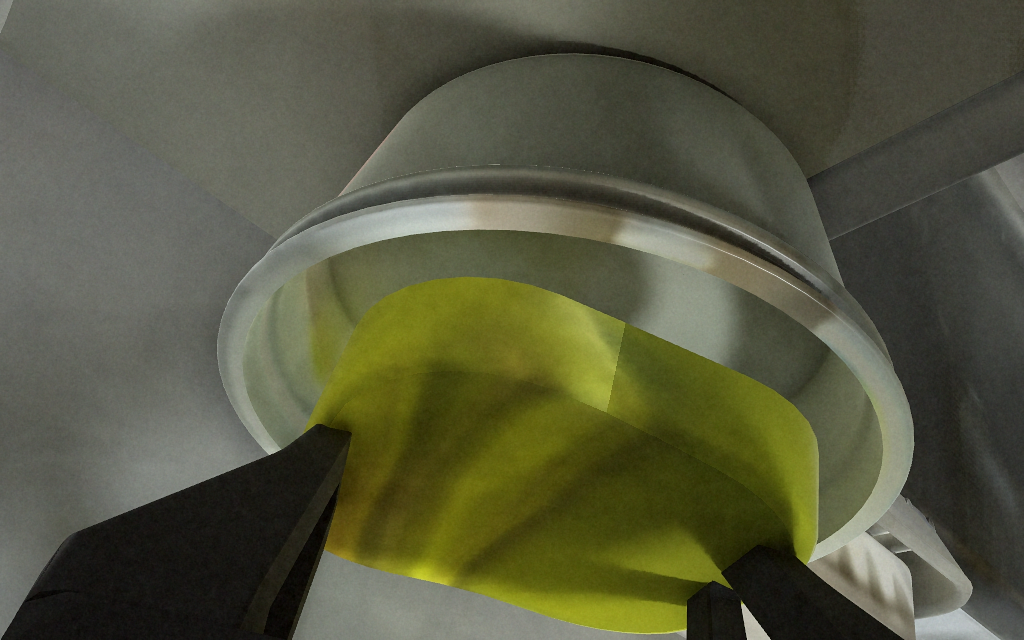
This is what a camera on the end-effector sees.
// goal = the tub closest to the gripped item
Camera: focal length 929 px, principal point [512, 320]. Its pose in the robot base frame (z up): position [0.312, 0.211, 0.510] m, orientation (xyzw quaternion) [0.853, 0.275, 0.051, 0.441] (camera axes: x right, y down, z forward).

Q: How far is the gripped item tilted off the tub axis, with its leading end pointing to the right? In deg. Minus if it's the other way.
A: +1
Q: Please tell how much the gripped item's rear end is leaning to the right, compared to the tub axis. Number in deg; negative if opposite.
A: -1
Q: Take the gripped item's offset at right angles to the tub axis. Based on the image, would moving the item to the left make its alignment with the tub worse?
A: Yes
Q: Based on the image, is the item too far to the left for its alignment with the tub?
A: Yes
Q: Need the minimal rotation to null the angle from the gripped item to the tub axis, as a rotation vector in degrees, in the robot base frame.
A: [1, 1, 0]
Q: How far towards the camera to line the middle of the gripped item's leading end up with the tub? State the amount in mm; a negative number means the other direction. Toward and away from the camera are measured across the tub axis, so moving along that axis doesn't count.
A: -6.1
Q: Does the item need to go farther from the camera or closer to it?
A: Farther from the camera, by 6.1 mm.
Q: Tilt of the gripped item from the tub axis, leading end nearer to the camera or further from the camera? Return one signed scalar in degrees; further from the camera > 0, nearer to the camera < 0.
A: +1
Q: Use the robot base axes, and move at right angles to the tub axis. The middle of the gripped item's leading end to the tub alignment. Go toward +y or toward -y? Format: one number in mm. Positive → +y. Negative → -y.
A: -5.1
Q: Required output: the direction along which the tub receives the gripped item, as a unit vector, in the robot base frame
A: [0.00, 0.00, -1.00]
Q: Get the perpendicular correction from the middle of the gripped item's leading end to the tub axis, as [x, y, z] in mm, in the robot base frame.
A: [3.5, -5.1, 0.0]
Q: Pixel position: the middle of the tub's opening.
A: [550, 445]
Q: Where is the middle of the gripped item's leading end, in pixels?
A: [548, 439]
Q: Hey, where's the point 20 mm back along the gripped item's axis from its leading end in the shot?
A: [531, 538]
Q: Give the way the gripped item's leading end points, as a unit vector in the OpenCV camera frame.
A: [0.17, -0.77, 0.62]
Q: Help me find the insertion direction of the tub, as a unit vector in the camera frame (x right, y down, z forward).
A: [0.16, -0.78, 0.61]
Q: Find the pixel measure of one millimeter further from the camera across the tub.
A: 2.6
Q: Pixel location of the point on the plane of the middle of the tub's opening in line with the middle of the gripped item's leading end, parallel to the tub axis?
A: [549, 428]
